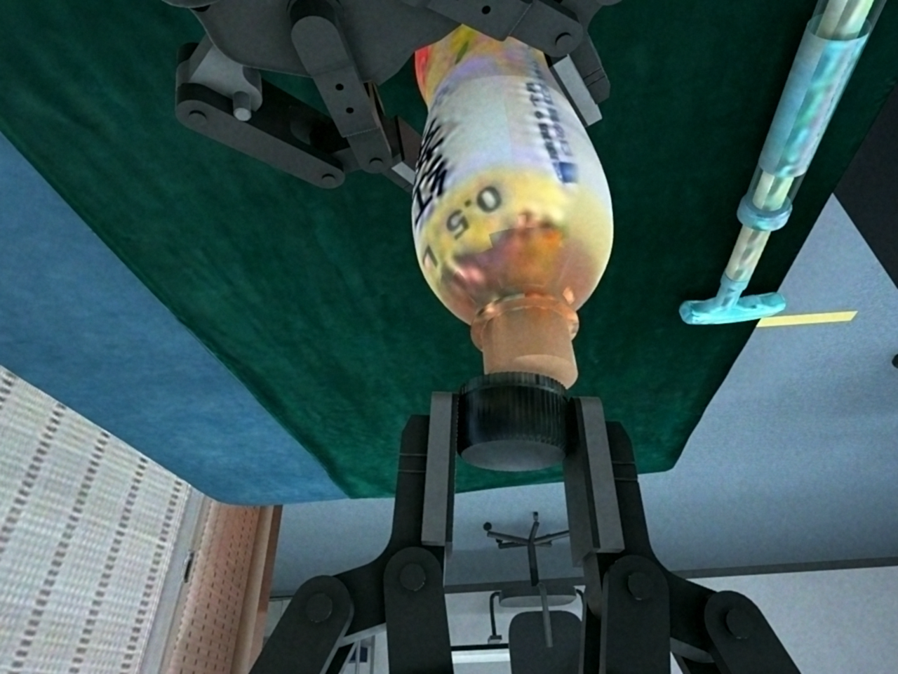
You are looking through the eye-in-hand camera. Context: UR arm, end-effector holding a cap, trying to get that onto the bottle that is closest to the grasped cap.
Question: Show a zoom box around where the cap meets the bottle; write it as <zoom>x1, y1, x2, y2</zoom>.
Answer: <zoom>400, 240, 670, 510</zoom>
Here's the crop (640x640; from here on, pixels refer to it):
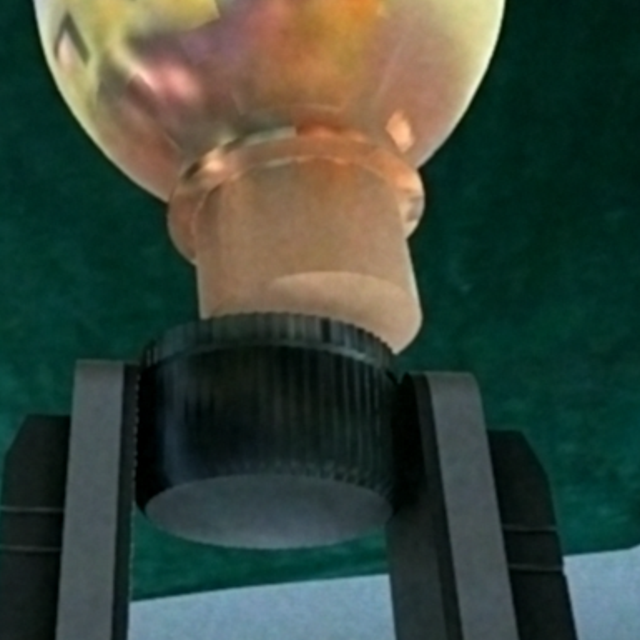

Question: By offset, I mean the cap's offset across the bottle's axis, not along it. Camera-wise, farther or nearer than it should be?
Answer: Farther

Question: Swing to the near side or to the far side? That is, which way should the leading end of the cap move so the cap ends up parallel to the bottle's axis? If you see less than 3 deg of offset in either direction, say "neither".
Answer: far side
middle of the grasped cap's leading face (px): x=264, y=368
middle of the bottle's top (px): x=311, y=330
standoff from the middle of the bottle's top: 2.6 mm
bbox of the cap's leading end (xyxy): [133, 311, 396, 416]

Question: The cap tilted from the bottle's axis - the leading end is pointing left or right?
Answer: right

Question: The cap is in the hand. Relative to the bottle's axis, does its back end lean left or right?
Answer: left
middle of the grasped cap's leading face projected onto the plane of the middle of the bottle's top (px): x=261, y=349
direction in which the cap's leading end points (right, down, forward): [0.04, -0.87, 0.50]
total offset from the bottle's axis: 6.5 mm
